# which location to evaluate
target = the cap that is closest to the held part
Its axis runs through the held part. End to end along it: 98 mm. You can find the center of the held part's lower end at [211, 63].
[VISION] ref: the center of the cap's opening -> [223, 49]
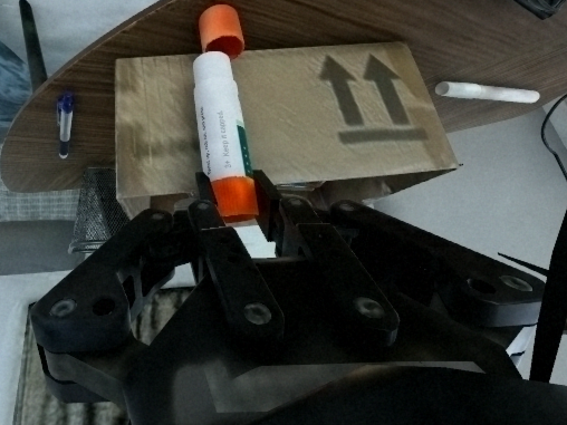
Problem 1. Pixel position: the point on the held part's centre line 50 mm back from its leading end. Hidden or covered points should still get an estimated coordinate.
[221, 134]

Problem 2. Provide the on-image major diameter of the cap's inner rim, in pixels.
39 px

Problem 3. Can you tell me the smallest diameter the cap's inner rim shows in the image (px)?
25 px

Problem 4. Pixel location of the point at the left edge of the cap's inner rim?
[204, 54]

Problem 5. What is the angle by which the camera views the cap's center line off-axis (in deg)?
51.2°

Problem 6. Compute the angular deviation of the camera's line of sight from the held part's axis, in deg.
52.3°

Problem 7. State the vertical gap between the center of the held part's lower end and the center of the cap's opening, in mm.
6 mm

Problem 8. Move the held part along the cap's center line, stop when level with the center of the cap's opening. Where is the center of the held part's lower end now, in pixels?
[210, 56]

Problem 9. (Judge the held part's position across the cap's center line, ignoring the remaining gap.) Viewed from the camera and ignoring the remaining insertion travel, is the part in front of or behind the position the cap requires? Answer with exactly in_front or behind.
behind

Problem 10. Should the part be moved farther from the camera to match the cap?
No

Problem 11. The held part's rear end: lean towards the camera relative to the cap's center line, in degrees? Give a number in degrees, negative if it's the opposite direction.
0.8

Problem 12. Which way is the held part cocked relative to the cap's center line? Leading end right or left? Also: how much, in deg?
right, 0.9°

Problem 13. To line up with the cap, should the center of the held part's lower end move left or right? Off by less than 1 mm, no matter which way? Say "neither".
right

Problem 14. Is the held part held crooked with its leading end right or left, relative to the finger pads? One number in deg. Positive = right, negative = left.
-2.4

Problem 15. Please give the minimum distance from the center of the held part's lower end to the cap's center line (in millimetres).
10 mm
